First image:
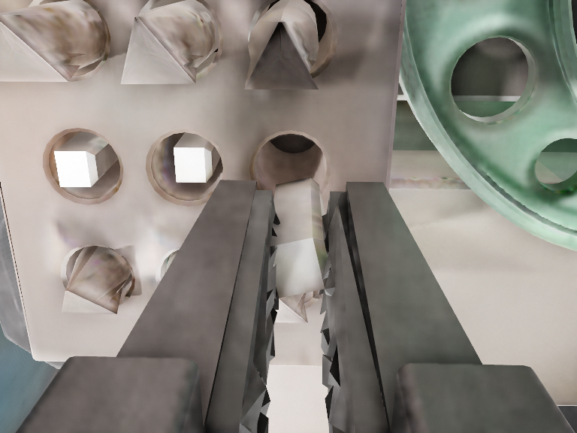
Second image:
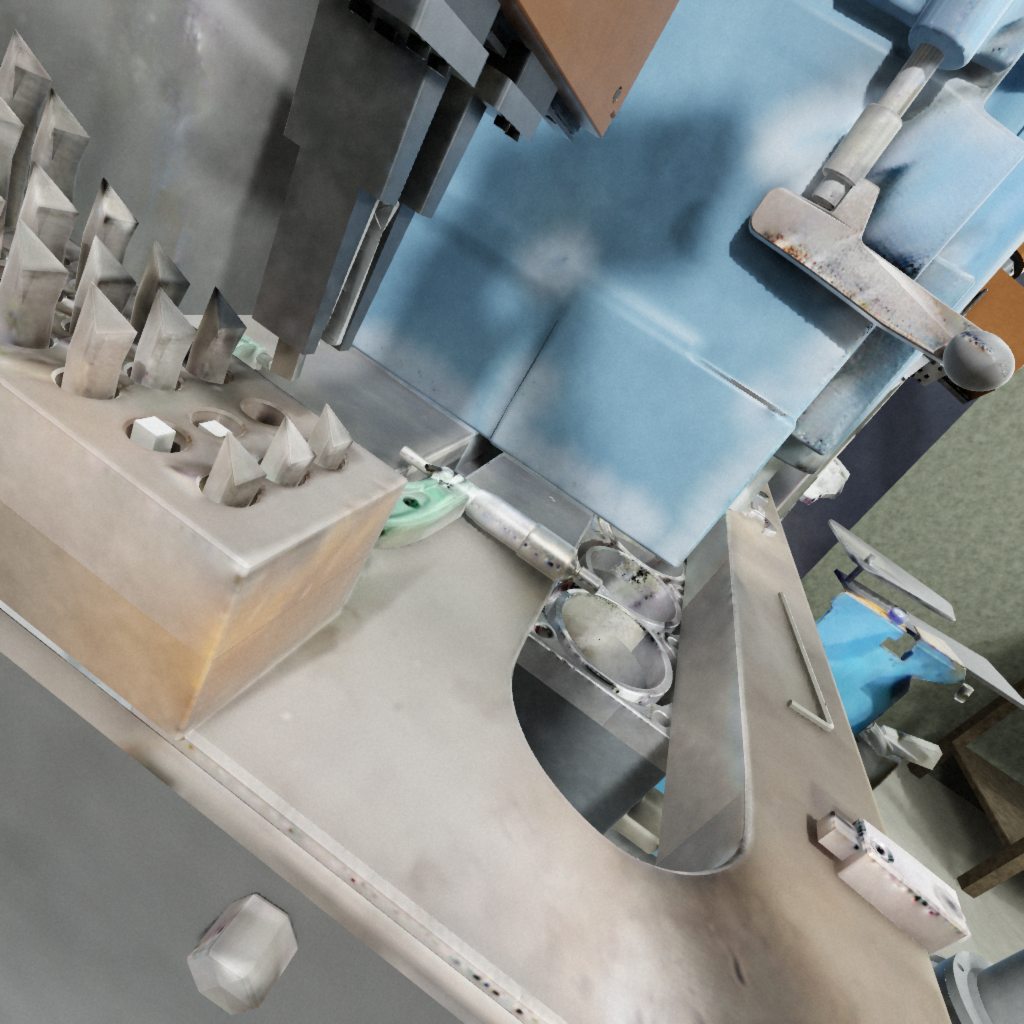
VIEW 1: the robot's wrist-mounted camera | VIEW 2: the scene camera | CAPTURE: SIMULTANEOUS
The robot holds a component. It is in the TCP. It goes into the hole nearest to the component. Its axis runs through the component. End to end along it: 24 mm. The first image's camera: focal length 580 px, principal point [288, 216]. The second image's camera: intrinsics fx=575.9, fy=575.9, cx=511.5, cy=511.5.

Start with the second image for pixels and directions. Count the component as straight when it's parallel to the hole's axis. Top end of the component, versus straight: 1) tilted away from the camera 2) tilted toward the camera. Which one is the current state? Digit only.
1
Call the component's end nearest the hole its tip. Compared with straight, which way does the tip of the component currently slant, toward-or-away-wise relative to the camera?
Toward the camera
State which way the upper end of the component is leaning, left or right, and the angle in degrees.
Left, 3 degrees
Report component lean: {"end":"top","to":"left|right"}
{"end":"top","to":"left"}
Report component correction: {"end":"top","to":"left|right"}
{"end":"top","to":"right"}
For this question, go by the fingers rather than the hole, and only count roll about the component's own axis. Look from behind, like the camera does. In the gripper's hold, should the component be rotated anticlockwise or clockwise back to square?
It should be rotated clockwise by 14 degrees.
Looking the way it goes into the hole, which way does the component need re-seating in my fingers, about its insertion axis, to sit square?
Clockwise
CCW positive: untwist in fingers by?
-14°
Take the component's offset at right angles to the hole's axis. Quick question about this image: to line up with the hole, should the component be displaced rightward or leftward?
It should be displaced leftward.
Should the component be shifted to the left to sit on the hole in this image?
Yes
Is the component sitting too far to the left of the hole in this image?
No
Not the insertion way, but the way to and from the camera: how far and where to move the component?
1.3 mm closer to the camera
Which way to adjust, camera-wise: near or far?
Near.
